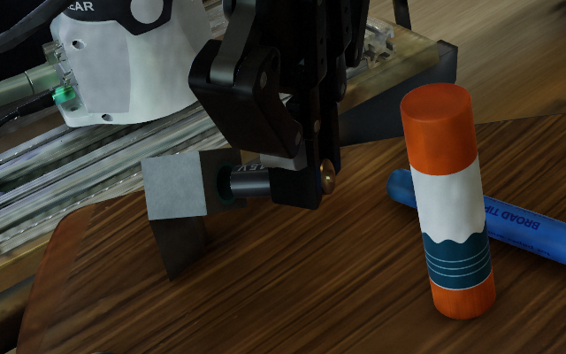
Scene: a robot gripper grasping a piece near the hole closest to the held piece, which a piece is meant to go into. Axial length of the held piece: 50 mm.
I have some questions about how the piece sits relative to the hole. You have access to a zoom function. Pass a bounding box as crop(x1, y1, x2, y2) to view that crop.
crop(190, 90, 340, 240)
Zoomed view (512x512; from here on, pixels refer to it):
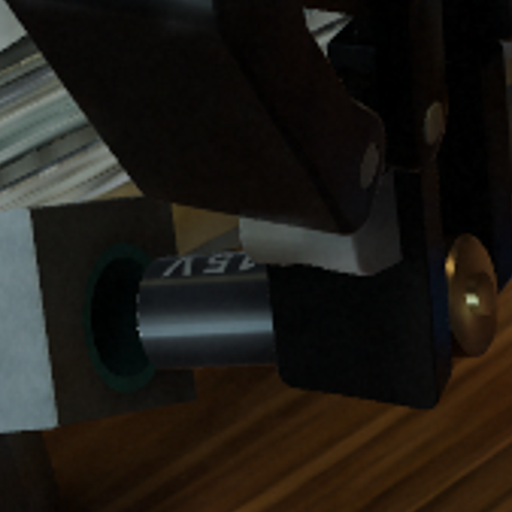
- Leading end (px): (158, 312)
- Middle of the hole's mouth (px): (125, 317)
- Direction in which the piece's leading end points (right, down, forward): [-0.86, 0.06, 0.51]
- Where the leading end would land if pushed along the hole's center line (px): (123, 316)
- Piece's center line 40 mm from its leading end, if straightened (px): (391, 287)
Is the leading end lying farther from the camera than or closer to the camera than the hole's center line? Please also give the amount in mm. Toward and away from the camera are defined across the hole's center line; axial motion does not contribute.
Closer, 0.3 mm
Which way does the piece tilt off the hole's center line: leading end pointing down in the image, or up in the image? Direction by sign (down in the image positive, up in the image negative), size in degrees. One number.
-2
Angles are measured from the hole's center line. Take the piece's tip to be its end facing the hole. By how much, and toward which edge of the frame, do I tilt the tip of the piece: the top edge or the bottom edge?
2° toward the bottom edge
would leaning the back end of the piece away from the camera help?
no
